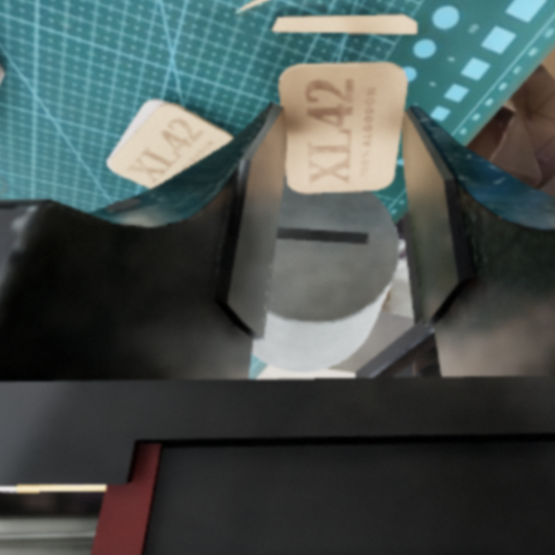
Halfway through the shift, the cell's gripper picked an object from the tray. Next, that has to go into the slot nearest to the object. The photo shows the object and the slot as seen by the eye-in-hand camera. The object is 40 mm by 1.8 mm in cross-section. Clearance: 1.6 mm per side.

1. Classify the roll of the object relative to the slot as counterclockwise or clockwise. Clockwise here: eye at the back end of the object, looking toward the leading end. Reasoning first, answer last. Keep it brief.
Across its leading end, its midline runs from (296, 191) to (383, 188)
Matched to the slot, that would run from (296, 189) to (384, 190)
So it's rolled about 3° counterclockwise
=> counterclockwise
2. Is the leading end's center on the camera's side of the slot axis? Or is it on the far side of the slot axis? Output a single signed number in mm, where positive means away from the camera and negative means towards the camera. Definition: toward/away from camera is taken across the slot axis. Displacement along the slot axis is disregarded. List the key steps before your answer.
Leading end at (340, 190), slot at (314, 235)
Gap along the axis ≈ 16.6 mm
Pushed straight in, it lands at (335, 215)
Its miss has a component of 23.3 px away from the camera
Scale that way ≈ 2.13 px/mm
Offset = 23.3 / 2.13 = 10.9 mm
=> 10.9
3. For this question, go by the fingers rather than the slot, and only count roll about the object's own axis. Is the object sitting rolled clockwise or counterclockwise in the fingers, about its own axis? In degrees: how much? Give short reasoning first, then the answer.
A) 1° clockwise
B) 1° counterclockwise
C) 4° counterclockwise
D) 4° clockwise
Across its leading end, its midline runs from (296, 191) to (383, 188)
Square in the fingers, that would run from (296, 189) to (384, 190)
So it's rolled about 4° counterclockwise
=> C
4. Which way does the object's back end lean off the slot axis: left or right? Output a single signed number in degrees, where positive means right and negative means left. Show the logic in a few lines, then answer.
Leading end at (340, 190)
50 mm back along its center line: (343, 88)
If it were straight, that would be at (362, 90)
The difference has a component of 18.3 px left
At about 3.19 px/mm, that's 18.3 / 3.19 = 5.7 mm
Its back end leans asin(5.7 / 50) = 7° that way, so its leading end points right
=> -7
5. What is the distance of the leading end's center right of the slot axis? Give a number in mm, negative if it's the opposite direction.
6.5
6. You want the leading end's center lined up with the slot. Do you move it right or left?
left
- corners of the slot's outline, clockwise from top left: (259, 226), (368, 233), (369, 244), (257, 237)
